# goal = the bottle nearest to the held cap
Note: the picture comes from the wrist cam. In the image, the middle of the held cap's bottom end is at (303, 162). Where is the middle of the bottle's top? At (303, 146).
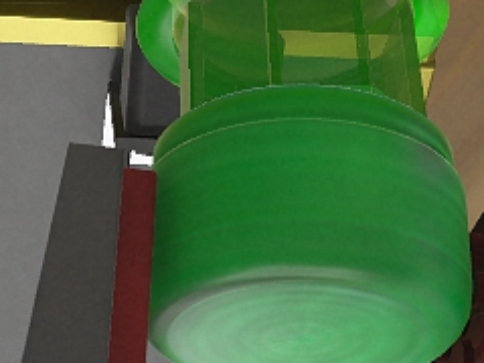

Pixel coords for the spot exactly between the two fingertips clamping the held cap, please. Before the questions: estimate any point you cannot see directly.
(292, 268)

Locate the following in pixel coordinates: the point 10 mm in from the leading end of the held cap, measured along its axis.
(302, 261)

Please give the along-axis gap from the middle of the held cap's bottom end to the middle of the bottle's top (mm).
3.5

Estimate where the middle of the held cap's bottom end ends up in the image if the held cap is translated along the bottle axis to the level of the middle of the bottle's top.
(301, 128)

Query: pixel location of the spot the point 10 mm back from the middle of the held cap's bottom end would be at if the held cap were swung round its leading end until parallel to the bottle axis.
(311, 262)

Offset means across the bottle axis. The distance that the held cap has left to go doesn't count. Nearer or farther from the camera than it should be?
nearer

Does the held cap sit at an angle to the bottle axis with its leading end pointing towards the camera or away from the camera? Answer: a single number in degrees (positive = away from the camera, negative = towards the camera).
1.2

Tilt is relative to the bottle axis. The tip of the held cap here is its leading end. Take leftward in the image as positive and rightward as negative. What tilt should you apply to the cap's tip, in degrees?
4.4°

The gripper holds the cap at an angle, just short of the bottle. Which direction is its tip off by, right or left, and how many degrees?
Right, 4.4 degrees
